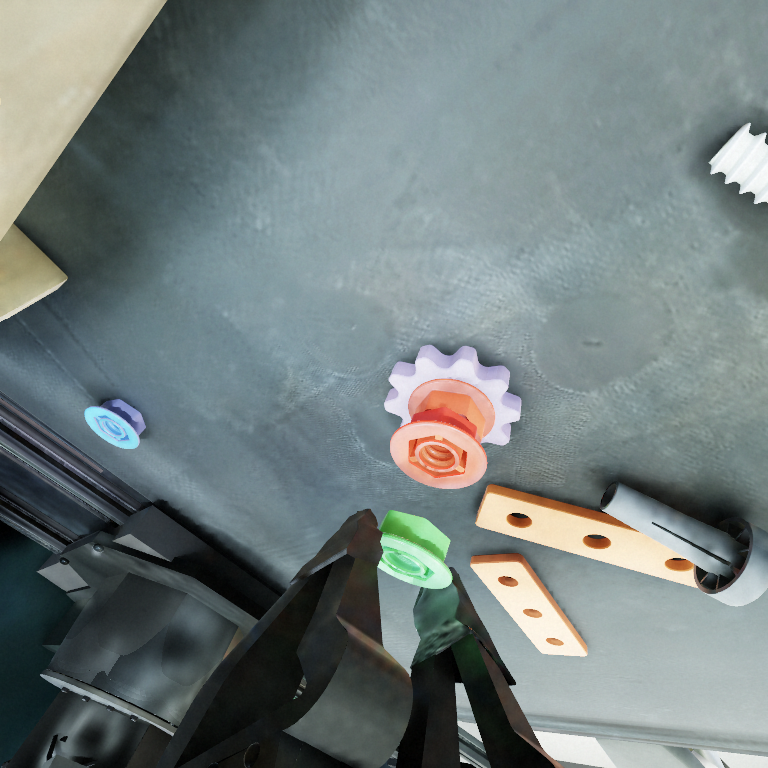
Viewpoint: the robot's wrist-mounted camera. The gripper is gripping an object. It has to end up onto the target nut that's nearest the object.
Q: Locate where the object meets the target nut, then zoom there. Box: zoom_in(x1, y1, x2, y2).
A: zoom_in(280, 370, 540, 630)
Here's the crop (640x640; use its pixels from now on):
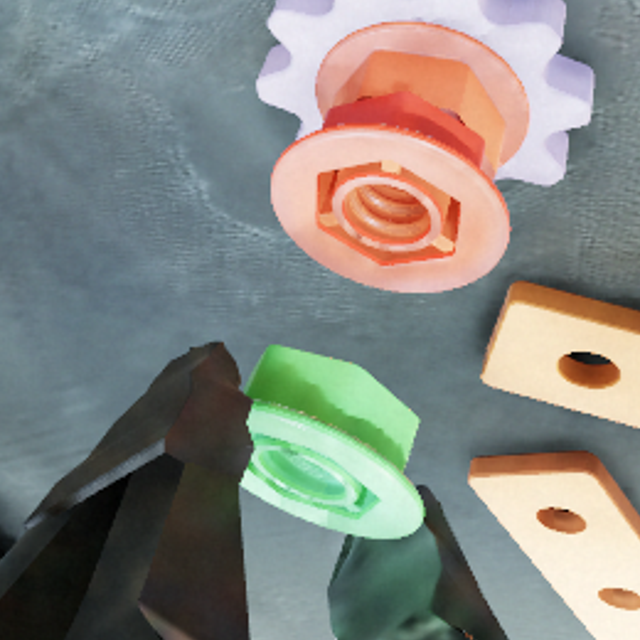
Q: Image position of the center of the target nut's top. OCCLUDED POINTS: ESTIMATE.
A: [385, 218]
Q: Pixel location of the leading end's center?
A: [332, 396]
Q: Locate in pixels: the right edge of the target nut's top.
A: [506, 253]
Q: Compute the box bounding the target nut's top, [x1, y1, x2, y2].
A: [268, 130, 508, 295]
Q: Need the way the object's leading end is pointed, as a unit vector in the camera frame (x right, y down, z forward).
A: [0.39, -0.69, 0.61]
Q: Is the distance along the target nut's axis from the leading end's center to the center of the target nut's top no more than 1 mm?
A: No
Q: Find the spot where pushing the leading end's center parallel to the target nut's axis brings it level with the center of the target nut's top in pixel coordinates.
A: [357, 302]
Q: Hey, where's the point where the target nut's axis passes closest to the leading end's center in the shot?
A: [359, 314]
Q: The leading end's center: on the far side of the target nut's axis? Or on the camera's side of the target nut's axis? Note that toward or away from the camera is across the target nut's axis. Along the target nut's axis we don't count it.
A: Far side
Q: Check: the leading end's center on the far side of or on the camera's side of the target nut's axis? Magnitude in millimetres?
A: 21.8 mm to the far side
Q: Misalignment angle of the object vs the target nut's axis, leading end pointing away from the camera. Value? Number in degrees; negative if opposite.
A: -7
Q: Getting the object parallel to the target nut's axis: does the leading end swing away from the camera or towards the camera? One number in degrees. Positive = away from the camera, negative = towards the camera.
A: 7
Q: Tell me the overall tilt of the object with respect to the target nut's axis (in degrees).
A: 9
